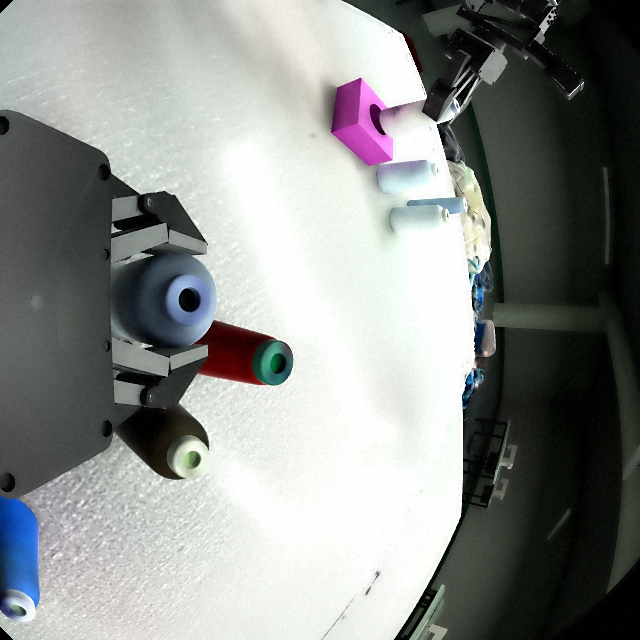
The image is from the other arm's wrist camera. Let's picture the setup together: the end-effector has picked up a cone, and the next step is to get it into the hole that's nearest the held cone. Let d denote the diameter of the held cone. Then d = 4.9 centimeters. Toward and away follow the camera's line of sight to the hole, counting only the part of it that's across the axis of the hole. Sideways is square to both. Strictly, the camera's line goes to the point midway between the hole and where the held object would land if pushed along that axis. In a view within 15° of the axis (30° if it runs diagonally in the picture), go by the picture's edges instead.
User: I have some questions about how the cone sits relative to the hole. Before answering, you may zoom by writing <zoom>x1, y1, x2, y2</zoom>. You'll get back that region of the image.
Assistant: <zoom>320, 40, 460, 180</zoom>
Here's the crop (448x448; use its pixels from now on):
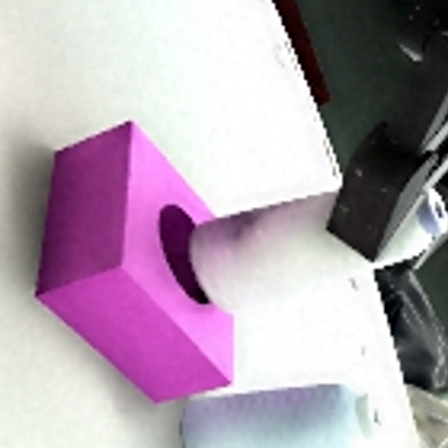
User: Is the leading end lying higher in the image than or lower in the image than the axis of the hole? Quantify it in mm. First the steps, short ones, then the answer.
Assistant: Leading end at (218, 269), hole at (188, 253)
Gap along the axis ≈ 9.7 mm
Pushed straight in, it lands at (200, 274)
Its miss has a component of 23.4 px down in the image
Scale that way ≈ 2.01 px/mm
Offset = 23.4 / 2.01 = 11.6 mm
Answer: lower, 11.6 mm
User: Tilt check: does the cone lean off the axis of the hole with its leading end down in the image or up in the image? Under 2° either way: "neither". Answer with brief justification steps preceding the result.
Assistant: Leading end at (218, 269)
50 mm back along its center line: (308, 242)
If it were straight, that would be at (313, 243)
The difference has a component of 2.7 px up in the image
At about 2.13 px/mm, that's 2.7 / 2.13 = 1.3 mm
Its tail end leans asin(1.3 / 50) = 1° that way, so its leading end points down in the image
Answer: neither
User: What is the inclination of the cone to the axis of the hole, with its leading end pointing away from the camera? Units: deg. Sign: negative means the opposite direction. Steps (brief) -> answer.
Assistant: If it were straight, the cone would be seen about 68° from end-on
It's seen about 61° from end-on
Its tail end leans 68 - 61 = 7° closer to the camera, so its leading end points farther from the camera
Answer: 7
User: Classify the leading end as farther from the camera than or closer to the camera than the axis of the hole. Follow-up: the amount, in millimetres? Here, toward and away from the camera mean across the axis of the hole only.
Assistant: Can't tell exactly from this view: somewhere between 9.0 mm closer and 8.0 mm farther. A closer look or another angle would help.
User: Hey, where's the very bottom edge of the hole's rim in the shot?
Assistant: (207, 304)
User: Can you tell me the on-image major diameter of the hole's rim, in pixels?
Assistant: 108 px
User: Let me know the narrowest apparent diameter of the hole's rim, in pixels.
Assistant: 43 px
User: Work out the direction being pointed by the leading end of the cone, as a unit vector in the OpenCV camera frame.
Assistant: [-0.68, -0.11, 0.73]
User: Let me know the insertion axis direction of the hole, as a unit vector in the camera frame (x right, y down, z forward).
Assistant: [-0.77, -0.05, 0.64]
